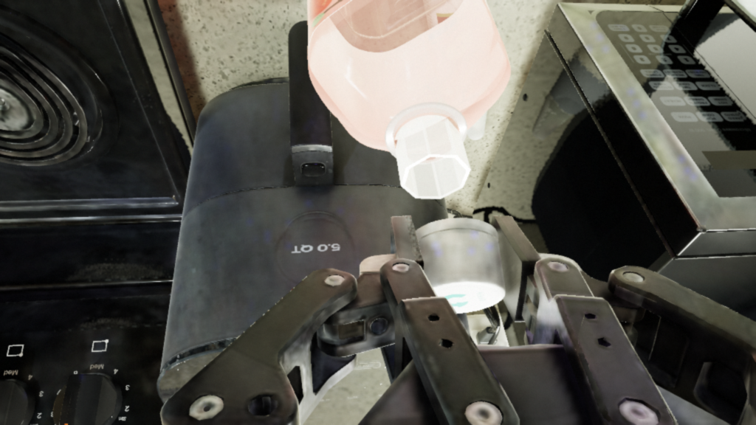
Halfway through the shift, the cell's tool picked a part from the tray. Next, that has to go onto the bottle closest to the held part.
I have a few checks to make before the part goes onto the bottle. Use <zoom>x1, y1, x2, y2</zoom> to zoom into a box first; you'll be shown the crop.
<zoom>340, 100, 550, 310</zoom>
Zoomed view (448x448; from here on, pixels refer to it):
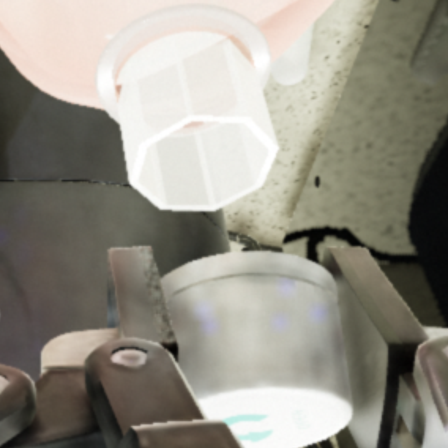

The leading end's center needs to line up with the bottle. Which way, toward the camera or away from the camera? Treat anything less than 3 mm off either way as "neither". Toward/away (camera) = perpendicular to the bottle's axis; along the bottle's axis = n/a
toward

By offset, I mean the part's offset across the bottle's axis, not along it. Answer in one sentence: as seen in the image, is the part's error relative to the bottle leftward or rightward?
Its error is rightward.

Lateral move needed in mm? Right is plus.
-1 mm

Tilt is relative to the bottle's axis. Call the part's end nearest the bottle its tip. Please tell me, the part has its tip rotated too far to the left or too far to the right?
Too far to the right.

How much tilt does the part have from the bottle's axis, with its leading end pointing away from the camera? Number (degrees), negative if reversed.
-5

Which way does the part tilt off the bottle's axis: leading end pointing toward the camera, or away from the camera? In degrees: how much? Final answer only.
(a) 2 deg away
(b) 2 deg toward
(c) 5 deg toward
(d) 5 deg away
c

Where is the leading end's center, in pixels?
[241, 295]

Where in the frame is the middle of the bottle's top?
[203, 165]

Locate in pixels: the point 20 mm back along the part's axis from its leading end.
[254, 407]

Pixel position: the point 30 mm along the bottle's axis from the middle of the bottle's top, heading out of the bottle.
[235, 310]

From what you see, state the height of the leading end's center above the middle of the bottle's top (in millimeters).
21 mm

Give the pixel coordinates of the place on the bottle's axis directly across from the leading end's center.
[225, 264]

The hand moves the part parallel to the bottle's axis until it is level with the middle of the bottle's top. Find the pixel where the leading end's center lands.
[218, 199]
